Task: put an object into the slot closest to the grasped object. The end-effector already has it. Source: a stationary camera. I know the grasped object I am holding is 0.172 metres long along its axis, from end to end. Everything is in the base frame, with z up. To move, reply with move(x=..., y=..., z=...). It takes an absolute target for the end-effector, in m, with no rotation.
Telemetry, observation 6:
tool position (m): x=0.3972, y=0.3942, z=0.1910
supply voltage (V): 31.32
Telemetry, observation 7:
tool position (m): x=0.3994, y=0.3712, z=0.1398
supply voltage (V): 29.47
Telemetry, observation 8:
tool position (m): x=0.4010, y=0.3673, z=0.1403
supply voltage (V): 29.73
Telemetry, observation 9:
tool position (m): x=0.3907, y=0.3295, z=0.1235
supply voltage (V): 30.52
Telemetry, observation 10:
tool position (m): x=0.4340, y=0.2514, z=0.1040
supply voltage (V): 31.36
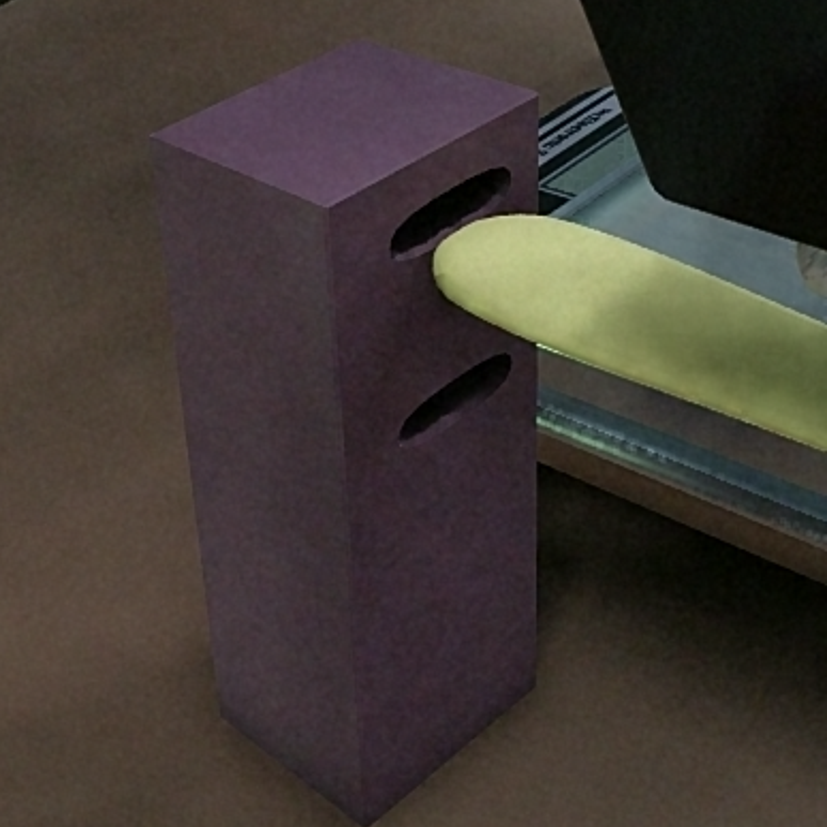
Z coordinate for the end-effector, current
0.1040 m
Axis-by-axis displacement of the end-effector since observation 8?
x=0.0330, y=-0.1159, z=-0.0363
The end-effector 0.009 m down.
move(x=0.4340, y=0.2514, z=0.0950)
